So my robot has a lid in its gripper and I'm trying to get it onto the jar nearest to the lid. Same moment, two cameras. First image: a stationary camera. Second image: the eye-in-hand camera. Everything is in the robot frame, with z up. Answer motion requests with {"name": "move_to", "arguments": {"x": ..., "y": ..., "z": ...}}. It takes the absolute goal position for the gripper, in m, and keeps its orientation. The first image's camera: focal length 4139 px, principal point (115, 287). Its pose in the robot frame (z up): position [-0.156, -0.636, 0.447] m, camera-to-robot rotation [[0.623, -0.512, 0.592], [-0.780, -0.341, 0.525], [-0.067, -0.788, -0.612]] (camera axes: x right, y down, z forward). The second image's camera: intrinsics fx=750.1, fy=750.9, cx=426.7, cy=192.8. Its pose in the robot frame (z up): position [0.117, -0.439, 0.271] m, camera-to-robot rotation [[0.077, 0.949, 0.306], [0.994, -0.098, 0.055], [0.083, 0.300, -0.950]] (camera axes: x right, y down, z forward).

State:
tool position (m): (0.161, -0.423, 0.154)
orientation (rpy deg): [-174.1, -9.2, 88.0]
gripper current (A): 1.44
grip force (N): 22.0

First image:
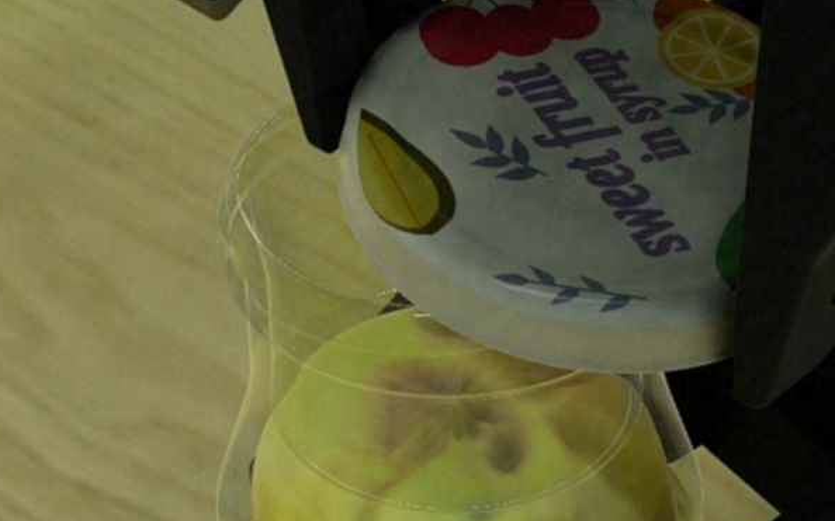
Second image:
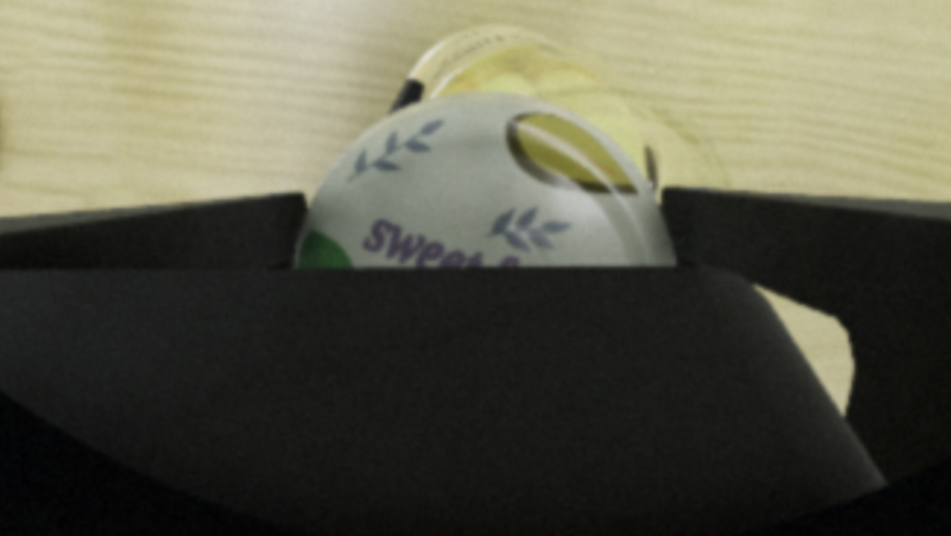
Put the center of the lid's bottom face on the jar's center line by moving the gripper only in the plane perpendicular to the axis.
{"name": "move_to", "arguments": {"x": 0.163, "y": -0.401, "z": 0.154}}
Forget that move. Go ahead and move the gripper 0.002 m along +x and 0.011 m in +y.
{"name": "move_to", "arguments": {"x": 0.163, "y": -0.412, "z": 0.154}}
